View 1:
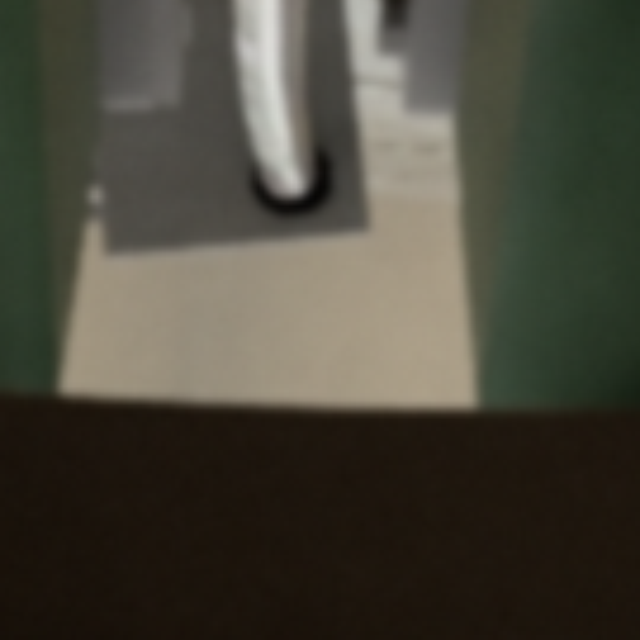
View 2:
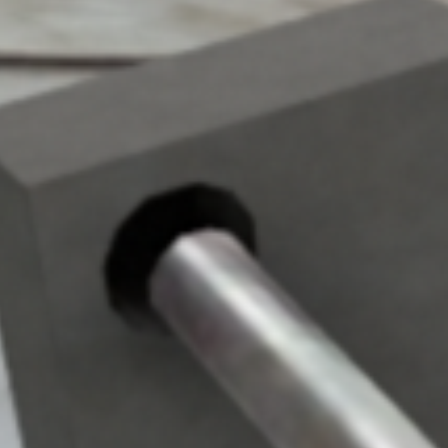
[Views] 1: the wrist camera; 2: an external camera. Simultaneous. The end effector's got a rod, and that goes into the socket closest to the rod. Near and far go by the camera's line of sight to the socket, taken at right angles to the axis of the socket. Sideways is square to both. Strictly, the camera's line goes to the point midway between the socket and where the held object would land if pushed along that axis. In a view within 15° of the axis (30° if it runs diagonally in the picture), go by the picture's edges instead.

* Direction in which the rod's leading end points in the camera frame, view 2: [-0.42, -0.66, 0.63]
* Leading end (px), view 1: (288, 171)
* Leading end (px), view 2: (195, 274)
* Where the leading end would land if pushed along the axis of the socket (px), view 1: (288, 172)
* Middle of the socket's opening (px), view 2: (181, 261)

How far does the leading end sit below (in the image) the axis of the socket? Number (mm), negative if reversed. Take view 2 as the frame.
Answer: 0.1

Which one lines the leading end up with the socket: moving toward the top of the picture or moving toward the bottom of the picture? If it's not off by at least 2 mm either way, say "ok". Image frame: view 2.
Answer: ok
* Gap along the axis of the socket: 1.6 mm
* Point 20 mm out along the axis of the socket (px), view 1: (291, 168)

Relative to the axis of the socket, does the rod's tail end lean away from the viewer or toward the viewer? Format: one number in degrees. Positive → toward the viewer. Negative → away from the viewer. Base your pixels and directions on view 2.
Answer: -7

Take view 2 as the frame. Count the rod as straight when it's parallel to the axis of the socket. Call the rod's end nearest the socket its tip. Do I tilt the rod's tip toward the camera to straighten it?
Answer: No.
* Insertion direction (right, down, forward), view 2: [-0.44, -0.50, 0.74]
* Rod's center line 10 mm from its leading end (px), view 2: (245, 339)

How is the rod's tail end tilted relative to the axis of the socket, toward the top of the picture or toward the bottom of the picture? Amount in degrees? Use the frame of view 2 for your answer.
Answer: Down, 8°

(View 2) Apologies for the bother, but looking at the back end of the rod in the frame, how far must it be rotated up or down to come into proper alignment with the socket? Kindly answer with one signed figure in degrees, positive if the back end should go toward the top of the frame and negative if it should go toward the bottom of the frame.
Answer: +8°
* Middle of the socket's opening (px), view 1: (292, 176)

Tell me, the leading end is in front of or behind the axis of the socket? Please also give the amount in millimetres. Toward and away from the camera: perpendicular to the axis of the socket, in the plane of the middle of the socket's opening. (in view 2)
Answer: Behind, 1.0 mm

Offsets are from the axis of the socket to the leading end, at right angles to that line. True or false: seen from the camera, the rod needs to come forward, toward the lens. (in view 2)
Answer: True
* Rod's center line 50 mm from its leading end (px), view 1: (292, 86)
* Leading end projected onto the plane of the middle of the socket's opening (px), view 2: (188, 268)
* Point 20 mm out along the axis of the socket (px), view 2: (291, 354)

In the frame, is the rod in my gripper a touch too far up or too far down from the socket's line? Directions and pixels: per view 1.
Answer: up

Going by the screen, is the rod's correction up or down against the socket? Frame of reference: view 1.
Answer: The correction is down on the screen.

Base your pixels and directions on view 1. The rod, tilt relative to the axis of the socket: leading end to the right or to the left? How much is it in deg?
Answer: Left, 1°
